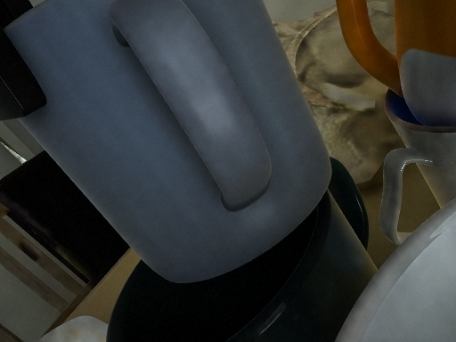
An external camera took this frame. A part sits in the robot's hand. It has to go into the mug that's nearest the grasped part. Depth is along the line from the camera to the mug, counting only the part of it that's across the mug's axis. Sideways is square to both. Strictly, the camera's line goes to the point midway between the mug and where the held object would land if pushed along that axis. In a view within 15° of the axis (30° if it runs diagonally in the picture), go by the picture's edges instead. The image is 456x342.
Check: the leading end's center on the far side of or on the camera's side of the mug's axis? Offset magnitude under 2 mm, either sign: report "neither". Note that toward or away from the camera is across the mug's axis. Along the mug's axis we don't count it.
neither
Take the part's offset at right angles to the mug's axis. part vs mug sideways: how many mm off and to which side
18.2 mm, right
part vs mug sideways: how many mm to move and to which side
18.2 mm, left
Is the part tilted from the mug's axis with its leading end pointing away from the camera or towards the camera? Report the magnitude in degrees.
4° towards
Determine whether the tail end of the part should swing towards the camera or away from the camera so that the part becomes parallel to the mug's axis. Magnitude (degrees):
4° towards
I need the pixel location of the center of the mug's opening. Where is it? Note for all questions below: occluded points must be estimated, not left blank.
(215, 245)
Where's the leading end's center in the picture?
(245, 207)
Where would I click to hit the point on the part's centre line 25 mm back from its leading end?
(213, 155)
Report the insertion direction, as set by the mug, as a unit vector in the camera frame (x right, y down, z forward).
[0.50, 0.79, 0.35]
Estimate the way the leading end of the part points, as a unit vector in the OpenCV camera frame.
[0.46, 0.85, 0.26]
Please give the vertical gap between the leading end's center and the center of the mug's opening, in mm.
4.3
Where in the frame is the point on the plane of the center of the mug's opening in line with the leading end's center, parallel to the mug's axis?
(251, 214)
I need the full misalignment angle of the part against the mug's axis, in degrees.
7
